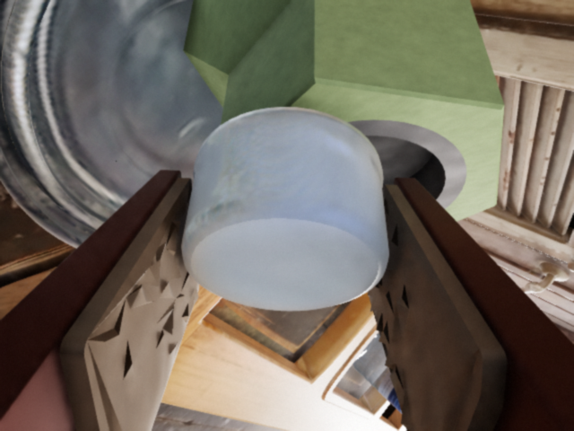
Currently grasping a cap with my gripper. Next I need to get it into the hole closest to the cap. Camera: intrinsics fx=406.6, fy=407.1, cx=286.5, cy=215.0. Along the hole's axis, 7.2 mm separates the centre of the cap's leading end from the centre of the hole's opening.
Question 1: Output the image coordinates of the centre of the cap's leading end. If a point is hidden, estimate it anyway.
[288, 181]

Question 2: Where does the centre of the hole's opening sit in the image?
[360, 190]

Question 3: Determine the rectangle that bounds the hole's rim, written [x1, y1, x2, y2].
[280, 135, 445, 229]

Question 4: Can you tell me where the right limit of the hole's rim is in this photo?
[443, 188]

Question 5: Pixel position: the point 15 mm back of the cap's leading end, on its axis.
[284, 258]

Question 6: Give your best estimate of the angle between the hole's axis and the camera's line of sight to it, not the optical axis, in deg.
56°

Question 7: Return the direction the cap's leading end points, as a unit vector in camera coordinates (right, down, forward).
[0.03, -0.80, 0.60]

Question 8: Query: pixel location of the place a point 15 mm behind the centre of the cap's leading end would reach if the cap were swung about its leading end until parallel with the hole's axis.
[284, 262]

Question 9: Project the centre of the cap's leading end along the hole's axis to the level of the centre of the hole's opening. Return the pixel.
[289, 148]

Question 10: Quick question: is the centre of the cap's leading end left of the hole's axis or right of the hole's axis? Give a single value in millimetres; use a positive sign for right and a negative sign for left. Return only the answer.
-13.3

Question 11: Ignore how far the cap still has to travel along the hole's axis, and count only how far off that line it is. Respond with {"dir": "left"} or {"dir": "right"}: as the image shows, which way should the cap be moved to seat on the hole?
{"dir": "right"}

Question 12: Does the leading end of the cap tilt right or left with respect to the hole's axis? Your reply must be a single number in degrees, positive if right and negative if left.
-1

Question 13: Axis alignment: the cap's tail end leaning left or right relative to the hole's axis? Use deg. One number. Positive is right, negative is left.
1

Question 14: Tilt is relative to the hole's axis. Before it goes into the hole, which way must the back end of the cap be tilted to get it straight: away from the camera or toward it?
The back end must be tilted 6° away from the camera.

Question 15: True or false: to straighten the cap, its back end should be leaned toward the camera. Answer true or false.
false

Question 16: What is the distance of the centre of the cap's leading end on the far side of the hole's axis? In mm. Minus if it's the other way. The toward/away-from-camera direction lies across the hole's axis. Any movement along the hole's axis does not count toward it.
-13.7

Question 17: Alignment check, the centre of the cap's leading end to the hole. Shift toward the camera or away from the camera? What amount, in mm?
Away, 13.7 mm

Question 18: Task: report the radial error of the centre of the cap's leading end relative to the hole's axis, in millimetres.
19.1 mm
